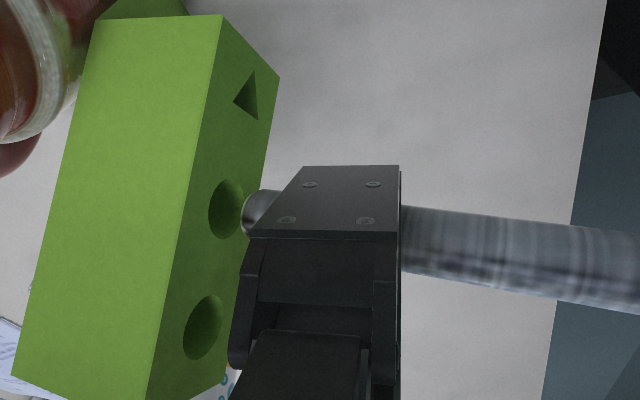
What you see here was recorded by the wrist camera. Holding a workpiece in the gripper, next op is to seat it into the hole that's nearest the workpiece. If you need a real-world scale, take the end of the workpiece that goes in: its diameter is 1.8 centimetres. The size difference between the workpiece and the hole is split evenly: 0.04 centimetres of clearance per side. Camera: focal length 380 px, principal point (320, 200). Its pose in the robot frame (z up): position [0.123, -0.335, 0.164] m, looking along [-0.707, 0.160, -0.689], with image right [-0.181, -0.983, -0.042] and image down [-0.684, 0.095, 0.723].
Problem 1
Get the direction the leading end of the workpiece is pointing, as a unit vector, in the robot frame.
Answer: [0.01, 0.96, -0.28]
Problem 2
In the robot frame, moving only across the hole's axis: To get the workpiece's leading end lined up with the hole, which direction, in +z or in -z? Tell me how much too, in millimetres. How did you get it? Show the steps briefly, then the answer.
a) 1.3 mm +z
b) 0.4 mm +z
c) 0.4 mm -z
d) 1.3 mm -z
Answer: Move down in the image ≈ -0.6 mm, along [-0.60, 0.24, 0.76]
Move away from the camera ≈ -3.1 mm, along [-0.80, -0.16, -0.58]
z: -0.6 × 0.76 + -3.1 × -0.58 = 1.3 mm
Answer: a
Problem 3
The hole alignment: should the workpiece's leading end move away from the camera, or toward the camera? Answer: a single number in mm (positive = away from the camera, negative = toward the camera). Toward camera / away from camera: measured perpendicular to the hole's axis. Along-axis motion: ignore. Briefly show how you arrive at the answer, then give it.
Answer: Leading end at (252, 214), hole at (227, 208)
Gap along the axis ≈ 7.1 mm
Pushed straight in, it lands at (232, 211)
Its miss has a component of 5.5 px away from the camera
Scale that way ≈ 1.78 px/mm
Offset = 5.5 / 1.78 = 3.1 mm
Answer: -3.1
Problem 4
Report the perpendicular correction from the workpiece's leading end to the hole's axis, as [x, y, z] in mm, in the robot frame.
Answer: [2.8, 0.3, 1.3]
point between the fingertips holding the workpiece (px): (353, 212)
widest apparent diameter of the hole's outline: 62 px
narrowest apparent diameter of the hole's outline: 35 px
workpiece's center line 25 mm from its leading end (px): (328, 226)
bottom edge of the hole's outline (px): (222, 239)
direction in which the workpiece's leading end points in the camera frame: [-0.93, -0.12, 0.34]
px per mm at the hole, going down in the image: 3.3
